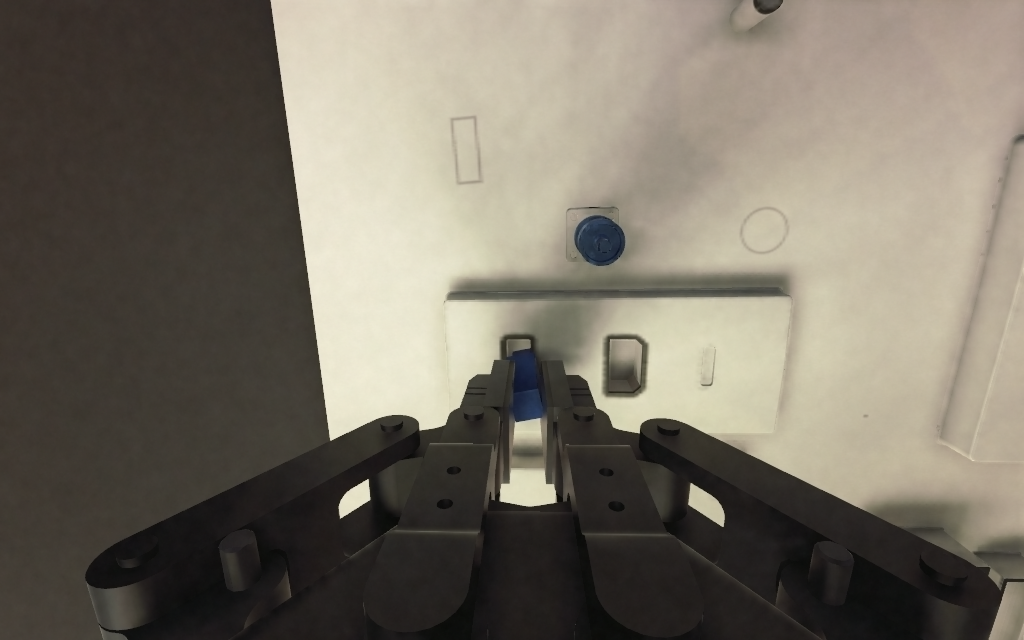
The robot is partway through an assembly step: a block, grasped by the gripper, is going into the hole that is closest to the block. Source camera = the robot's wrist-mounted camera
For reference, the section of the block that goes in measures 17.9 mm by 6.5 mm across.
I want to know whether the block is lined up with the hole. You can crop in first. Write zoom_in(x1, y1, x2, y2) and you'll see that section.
zoom_in(470, 320, 580, 430)
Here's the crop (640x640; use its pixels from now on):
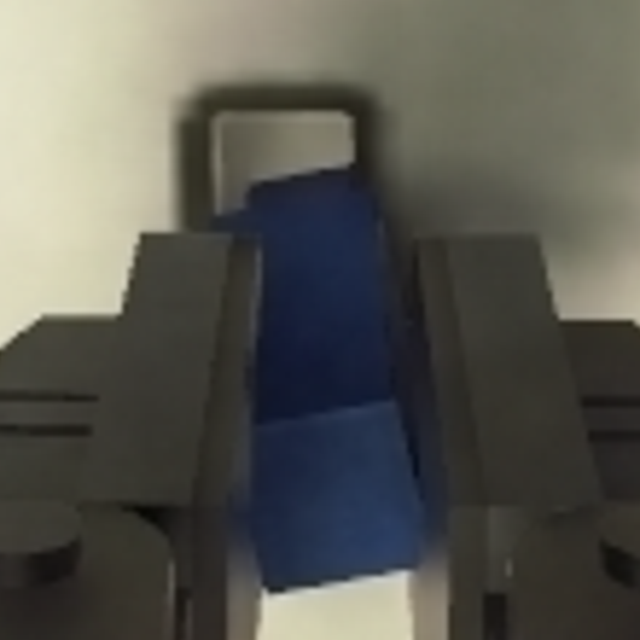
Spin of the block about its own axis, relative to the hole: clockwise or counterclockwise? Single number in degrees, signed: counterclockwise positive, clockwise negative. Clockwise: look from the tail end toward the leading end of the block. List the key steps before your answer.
Across its leading end, its midline runs from (282, 319) to (385, 297)
Matched to the hole, that would run from (280, 308) to (386, 308)
So it's rolled about 13° counterclockwise
Answer: 13
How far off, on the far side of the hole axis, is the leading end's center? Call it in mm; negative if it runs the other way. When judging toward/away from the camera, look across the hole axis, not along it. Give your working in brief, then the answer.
Leading end at (333, 308), hole at (285, 272)
Gap along the axis ≈ 0.7 mm
Pushed straight in, it lands at (333, 304)
Its miss has a component of 29.6 px away from the camera
Scale that way ≈ 15.48 px/mm
Offset = 29.6 / 15.48 = 1.9 mm
Answer: 1.9
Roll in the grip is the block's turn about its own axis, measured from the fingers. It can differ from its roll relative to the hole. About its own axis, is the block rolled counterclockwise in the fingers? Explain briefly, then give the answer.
Across its leading end, its midline runs from (282, 319) to (385, 297)
Square in the fingers, that would run from (280, 308) to (386, 309)
So it's rolled about 13° counterclockwise
Answer: yes
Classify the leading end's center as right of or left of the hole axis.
right
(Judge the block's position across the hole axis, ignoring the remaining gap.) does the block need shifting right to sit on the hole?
no
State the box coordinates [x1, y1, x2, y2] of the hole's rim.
[212, 116, 356, 422]
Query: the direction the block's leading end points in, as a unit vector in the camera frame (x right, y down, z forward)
[0.03, -0.26, 0.96]
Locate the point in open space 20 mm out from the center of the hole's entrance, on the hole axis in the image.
(275, 408)
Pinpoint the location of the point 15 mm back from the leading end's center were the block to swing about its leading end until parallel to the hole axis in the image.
(330, 411)
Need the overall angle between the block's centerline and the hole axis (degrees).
1 degree
